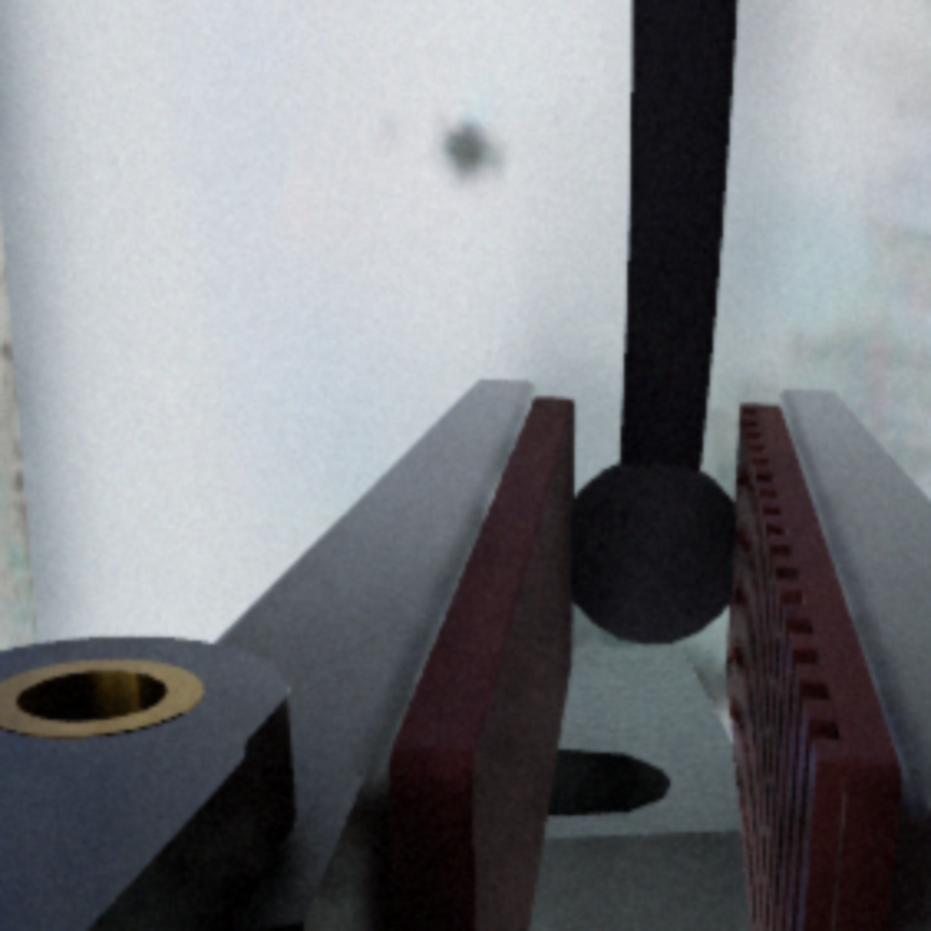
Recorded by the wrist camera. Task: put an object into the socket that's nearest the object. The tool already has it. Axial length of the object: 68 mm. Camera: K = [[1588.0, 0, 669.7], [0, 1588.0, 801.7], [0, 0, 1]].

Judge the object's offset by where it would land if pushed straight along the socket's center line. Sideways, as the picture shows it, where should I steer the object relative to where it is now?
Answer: Further left

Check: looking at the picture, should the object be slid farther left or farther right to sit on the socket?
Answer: Farther left

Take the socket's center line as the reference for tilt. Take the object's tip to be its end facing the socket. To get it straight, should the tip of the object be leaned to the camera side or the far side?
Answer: Lean it 2° to the far side.

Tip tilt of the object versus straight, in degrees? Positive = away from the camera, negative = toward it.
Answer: -2°

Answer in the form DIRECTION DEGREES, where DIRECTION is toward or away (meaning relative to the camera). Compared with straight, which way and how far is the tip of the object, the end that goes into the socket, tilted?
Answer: toward 2

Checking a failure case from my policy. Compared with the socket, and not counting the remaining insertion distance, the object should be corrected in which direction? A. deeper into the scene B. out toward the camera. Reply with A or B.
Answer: A

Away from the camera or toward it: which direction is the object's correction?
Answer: Away from the camera.
